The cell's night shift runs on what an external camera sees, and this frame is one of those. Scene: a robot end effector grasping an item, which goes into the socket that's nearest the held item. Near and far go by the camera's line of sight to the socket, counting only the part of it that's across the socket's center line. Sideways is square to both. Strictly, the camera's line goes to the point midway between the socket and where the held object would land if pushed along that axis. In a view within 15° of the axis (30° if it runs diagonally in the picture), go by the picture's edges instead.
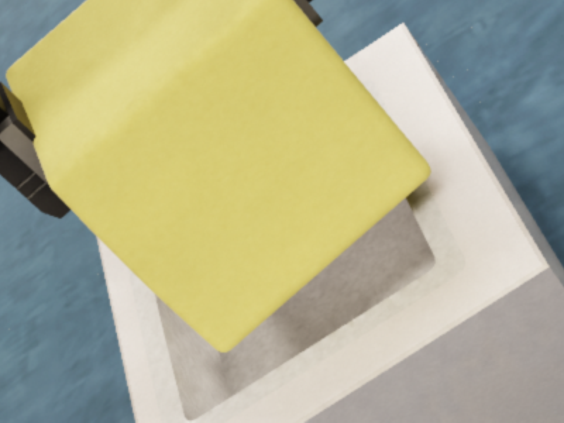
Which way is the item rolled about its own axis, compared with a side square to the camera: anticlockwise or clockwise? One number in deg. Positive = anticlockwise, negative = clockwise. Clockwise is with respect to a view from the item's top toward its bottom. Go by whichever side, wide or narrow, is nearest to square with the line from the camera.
-4
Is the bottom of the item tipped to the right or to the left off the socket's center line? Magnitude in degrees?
Right, 2 degrees
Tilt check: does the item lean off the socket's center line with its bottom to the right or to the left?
Right
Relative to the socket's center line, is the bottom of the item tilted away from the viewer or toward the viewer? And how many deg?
Toward, 5 degrees
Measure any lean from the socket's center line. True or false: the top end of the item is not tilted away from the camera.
False
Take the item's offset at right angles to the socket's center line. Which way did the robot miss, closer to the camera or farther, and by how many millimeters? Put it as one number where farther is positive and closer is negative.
+6.0 mm
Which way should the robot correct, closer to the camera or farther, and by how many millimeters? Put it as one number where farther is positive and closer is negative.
-6.0 mm
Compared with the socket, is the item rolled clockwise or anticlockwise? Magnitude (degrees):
Anticlockwise, 10 degrees
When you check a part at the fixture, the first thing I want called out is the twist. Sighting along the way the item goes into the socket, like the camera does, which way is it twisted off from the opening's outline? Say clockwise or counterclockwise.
counterclockwise
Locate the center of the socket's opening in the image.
(277, 252)
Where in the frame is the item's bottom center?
(287, 207)
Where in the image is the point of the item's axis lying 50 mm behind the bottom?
(172, 86)
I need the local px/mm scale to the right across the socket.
3.7
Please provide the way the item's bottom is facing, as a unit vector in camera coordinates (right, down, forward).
[0.57, 0.65, 0.50]
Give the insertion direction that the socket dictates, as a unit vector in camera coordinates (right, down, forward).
[0.50, 0.65, 0.57]
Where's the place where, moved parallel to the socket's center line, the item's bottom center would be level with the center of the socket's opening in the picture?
(296, 217)
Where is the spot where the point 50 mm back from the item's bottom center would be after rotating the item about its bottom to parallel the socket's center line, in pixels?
(185, 87)
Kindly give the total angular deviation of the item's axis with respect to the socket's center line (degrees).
6 degrees
